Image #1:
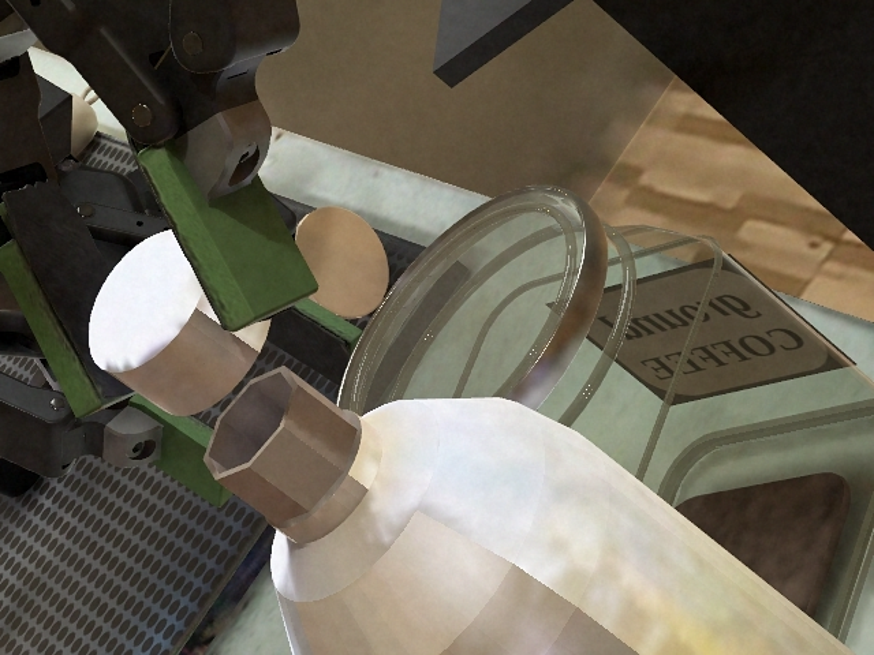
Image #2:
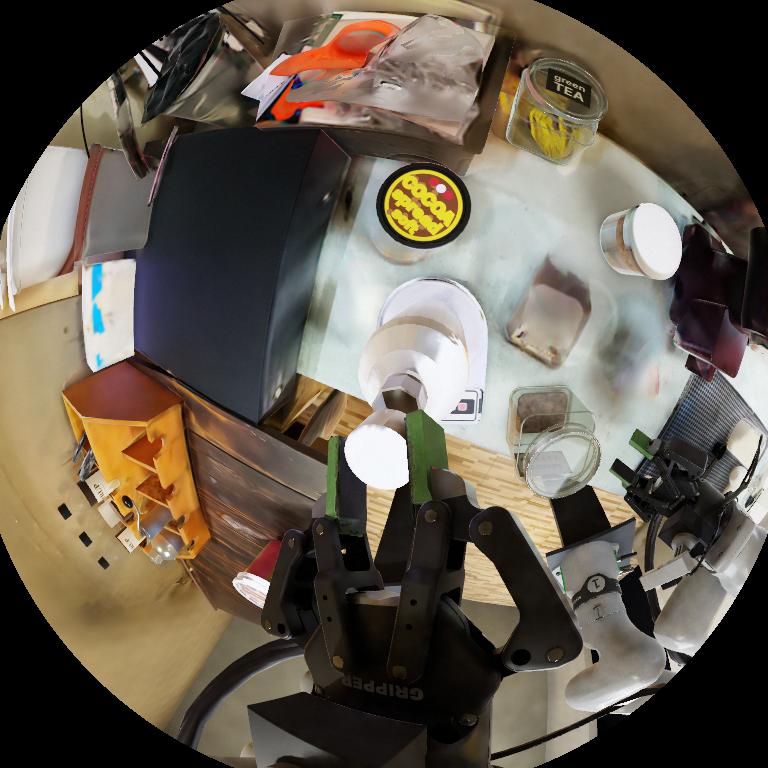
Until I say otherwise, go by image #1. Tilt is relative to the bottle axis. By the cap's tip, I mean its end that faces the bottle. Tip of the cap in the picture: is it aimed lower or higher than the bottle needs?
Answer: higher
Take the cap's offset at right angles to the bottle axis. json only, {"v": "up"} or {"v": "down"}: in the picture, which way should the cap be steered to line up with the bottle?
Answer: {"v": "down"}
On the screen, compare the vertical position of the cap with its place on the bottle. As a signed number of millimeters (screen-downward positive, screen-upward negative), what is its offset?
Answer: -8.1 mm
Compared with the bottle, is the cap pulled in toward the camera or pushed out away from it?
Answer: Pushed out
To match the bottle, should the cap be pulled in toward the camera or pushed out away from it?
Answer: Pulled in
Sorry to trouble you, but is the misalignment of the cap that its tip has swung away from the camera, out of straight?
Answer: Yes
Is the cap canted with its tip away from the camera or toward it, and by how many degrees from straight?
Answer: Tip away from the camera, 9°
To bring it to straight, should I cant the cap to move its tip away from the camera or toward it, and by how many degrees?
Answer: Tip toward the camera, 9°
